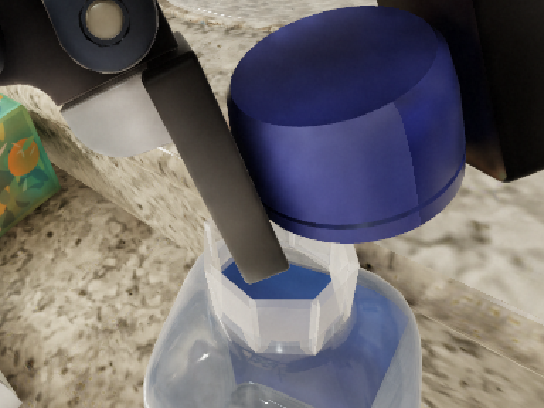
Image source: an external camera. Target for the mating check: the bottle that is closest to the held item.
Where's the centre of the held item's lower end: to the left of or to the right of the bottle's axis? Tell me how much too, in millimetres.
10 mm right

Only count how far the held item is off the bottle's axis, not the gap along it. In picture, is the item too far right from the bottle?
Yes

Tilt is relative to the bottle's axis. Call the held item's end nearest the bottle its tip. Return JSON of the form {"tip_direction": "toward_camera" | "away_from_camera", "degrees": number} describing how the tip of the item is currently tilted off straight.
{"tip_direction": "away_from_camera", "degrees": 5}

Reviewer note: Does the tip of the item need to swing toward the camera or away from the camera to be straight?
The tip needs to swing 5° toward the camera.

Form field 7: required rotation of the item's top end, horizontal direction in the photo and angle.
Right, 11°

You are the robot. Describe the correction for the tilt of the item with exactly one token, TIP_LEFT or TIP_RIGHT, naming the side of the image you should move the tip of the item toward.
TIP_LEFT

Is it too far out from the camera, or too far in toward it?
Too far out from the camera, 11 mm.

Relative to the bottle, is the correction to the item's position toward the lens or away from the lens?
Toward the lens
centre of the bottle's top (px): [274, 241]
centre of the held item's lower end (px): [342, 164]
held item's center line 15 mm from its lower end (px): [328, 97]
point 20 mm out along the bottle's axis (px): [271, 158]
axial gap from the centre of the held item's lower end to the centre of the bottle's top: 9 mm
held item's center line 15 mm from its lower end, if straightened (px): [351, 89]
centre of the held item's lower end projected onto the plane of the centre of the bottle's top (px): [338, 199]
